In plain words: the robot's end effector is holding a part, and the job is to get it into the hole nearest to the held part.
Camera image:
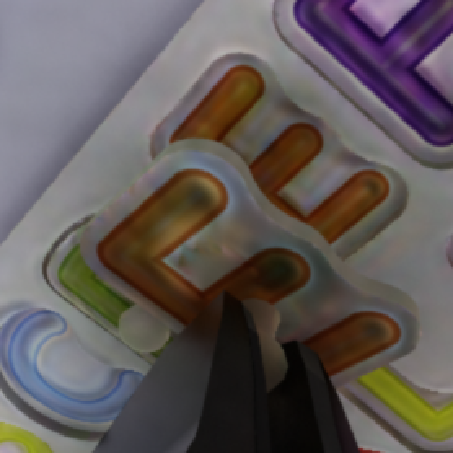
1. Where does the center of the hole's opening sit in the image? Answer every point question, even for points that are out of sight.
[275, 174]
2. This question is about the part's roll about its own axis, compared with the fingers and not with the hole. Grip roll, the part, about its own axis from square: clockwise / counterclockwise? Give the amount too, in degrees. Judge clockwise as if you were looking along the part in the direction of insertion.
Counterclockwise, 1.6°
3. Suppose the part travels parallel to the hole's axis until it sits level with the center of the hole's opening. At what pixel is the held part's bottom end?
[275, 174]
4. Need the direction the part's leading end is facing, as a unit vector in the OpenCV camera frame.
[0.20, -0.53, 0.82]
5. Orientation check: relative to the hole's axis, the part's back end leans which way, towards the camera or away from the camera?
Away
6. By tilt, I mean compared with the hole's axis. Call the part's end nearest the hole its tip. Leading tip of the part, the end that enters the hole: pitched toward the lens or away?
Toward the lens
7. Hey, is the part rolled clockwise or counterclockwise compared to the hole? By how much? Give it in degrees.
Clockwise, 3.8°
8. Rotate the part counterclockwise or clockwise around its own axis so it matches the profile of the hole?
Counterclockwise
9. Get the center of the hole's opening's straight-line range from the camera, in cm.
11.4 cm
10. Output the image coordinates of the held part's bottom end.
[249, 277]
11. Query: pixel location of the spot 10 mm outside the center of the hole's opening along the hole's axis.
[268, 201]
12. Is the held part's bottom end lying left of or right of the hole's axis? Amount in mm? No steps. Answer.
0 mm
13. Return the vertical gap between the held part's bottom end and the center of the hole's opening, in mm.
31 mm
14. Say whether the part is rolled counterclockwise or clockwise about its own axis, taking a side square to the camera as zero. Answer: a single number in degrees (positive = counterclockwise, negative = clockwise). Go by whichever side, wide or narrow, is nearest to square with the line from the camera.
-31.7
